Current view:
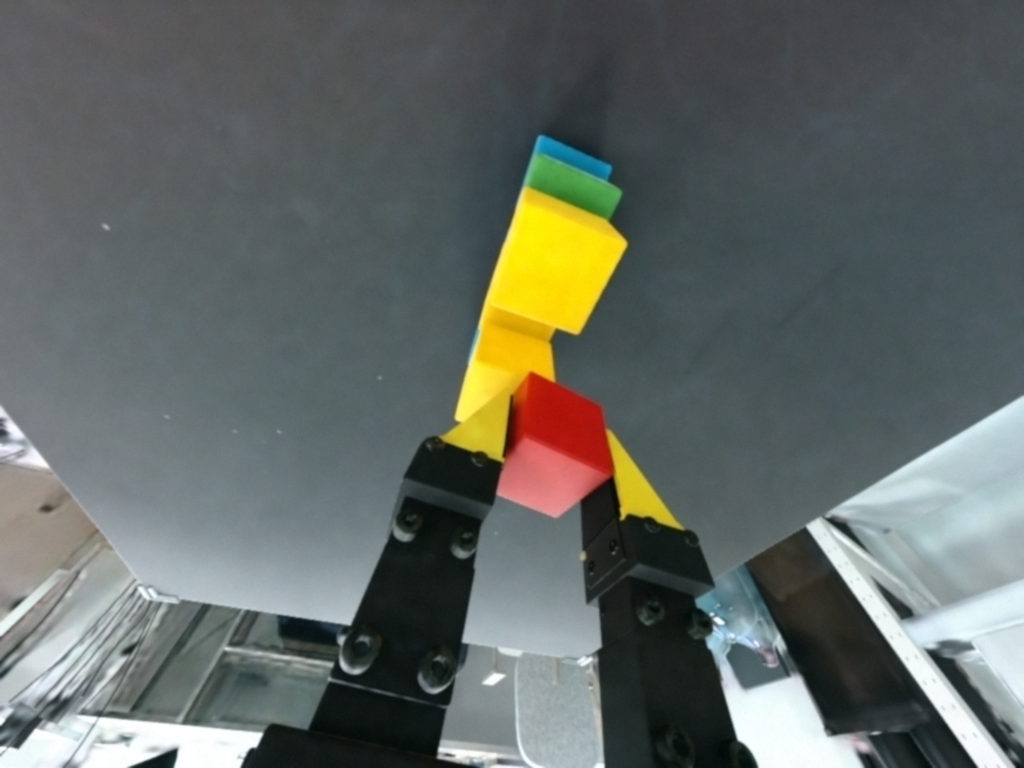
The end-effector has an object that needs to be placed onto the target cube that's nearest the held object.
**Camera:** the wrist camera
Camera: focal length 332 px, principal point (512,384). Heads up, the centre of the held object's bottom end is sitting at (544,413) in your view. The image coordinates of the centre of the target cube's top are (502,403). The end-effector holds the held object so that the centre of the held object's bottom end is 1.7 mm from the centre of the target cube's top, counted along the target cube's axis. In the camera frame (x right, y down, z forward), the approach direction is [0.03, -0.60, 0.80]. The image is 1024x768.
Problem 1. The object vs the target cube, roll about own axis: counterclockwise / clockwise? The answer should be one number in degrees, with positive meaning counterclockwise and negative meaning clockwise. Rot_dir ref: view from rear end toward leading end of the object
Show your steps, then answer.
Across its leading end, its midline runs from (509,396) to (577,429)
Matched to the target cube, that would run from (506,401) to (581,425)
So it's rolled about 10° clockwise
Answer: -10
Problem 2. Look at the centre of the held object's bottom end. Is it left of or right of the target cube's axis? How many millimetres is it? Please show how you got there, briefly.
Leading end at (544,413), target cube at (502,403)
Gap along the axis ≈ 1.7 mm
Pushed straight on, it lands at (544,410)
Its miss has a component of 41.6 px right
Scale that way ≈ 2.68 px/mm
Offset = 41.6 / 2.68 = 15.5 mm
Answer: Right, 15.5 mm
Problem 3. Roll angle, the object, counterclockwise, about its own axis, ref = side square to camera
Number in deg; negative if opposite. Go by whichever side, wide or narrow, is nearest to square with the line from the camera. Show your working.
Across its leading end, its midline runs from (509,396) to (577,429)
Square to the camera, that would run from (504,412) to (585,415)
So it's rolled about 31° clockwise
Answer: -31
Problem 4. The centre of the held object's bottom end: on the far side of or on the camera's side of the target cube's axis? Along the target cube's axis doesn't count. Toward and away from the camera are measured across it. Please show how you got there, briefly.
Leading end at (544,413), target cube at (502,403)
Gap along the axis ≈ 1.7 mm
Pushed straight on, it lands at (544,410)
Its miss has a component of 6.6 px away from the camera
Scale that way ≈ 2.03 px/mm
Offset = 6.6 / 2.03 = 3.3 mm
Answer: Far side
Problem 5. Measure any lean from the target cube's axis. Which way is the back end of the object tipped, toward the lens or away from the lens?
Away from the lens
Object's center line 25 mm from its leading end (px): (543,468)
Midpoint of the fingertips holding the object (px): (544,424)
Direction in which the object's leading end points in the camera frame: [0.09, -0.62, 0.78]
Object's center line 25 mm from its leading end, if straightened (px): (548,467)
